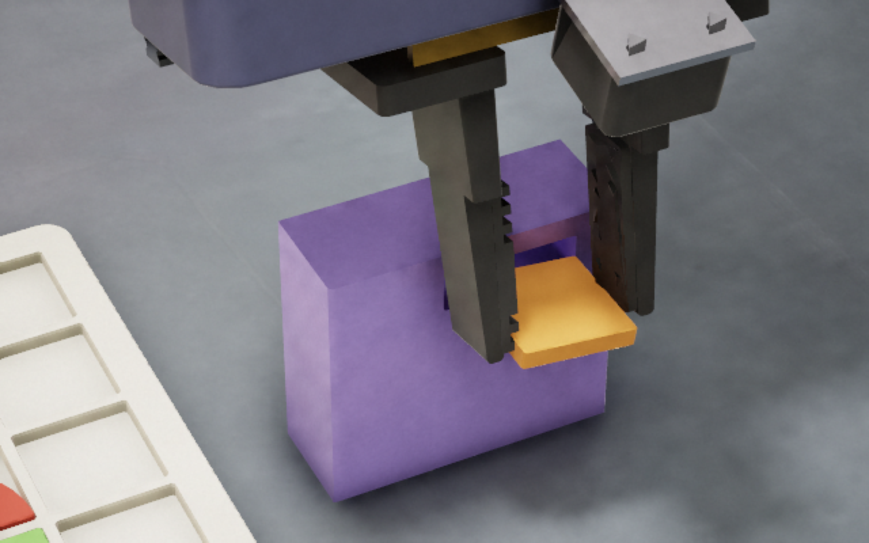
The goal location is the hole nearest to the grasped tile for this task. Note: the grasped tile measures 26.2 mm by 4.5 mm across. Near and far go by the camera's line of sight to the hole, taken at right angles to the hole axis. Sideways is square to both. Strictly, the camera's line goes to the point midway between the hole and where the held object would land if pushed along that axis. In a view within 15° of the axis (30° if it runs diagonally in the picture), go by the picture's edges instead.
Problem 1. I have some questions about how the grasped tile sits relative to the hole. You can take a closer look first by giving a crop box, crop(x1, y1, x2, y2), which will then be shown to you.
crop(340, 150, 620, 430)
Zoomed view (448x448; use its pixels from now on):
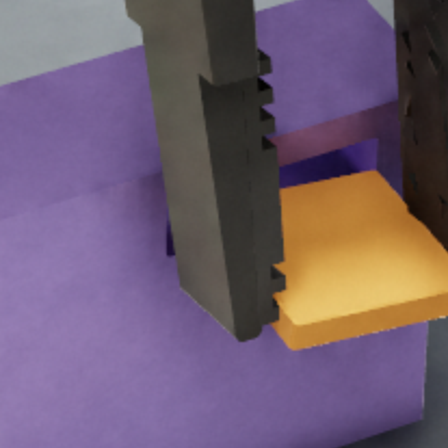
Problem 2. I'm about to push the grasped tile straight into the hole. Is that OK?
Not yet. Turn the grasped tile 7 deg counterclockwise, as seen from its tail end. Then push it straight in.
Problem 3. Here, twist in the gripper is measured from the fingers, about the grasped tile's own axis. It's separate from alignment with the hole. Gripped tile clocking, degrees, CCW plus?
-6°
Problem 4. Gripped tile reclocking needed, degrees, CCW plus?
+6°
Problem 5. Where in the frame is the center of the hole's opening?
[272, 197]
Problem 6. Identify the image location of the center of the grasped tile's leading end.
[286, 199]
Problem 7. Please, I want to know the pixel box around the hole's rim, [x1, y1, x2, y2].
[166, 136, 378, 257]
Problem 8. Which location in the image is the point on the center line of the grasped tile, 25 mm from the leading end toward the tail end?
[380, 312]
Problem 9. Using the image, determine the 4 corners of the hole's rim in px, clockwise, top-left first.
[166, 201], [378, 136], [375, 192], [166, 257]
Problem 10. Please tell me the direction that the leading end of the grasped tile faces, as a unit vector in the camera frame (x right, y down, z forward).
[-0.45, -0.57, 0.69]
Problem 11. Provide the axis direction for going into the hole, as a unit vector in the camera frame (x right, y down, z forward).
[-0.44, -0.56, 0.70]
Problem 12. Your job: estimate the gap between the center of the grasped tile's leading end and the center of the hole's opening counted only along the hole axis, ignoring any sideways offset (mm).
3.3 mm
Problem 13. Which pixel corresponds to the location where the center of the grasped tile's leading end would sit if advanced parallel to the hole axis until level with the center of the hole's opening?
[275, 185]
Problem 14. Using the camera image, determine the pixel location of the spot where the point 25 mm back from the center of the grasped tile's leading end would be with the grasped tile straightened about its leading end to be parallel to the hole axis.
[379, 311]
